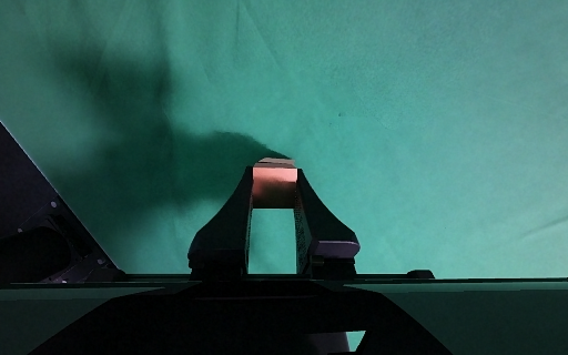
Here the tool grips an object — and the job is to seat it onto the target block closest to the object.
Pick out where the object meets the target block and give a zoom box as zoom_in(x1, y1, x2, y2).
zoom_in(210, 120, 330, 240)
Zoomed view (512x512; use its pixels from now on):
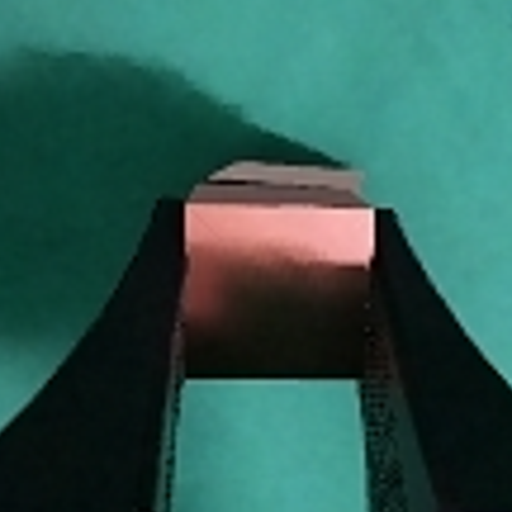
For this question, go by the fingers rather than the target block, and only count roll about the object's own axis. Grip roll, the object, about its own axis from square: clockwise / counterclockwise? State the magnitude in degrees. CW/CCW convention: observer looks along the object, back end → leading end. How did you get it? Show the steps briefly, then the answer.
Across its leading end, its midline runs from (194, 256) to (346, 259)
Square in the fingers, that would run from (194, 254) to (345, 261)
So it's rolled about 1° counterclockwise
Answer: 1° counterclockwise
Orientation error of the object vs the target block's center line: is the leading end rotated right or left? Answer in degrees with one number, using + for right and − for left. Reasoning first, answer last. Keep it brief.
Leading end at (271, 258)
20 mm back along its center line: (275, 281)
If it were straight, that would be at (249, 285)
The difference has a component of 25.7 px right
At about 5.55 px/mm, that's 25.7 / 5.55 = 4.6 mm
Its back end leans asin(4.6 / 20) = 13° that way, so its leading end points left
Answer: -13
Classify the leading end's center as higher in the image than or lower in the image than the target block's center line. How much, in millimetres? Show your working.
Leading end at (271, 258), target block at (274, 253)
Gap along the axis ≈ 4.3 mm
Pushed straight on, it lands at (275, 253)
Its miss has a component of 0.1 px up in the image
Scale that way ≈ 4.67 px/mm
Offset = 0.1 / 4.67 = 0.0 mm
Answer: 0.0 mm
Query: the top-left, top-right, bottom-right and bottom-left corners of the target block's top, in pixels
(204, 176), (353, 188), (343, 328), (201, 314)
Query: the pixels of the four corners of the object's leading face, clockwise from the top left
(195, 183), (349, 187), (342, 329), (194, 327)
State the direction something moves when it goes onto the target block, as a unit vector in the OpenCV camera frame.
[0.13, -0.22, 0.97]
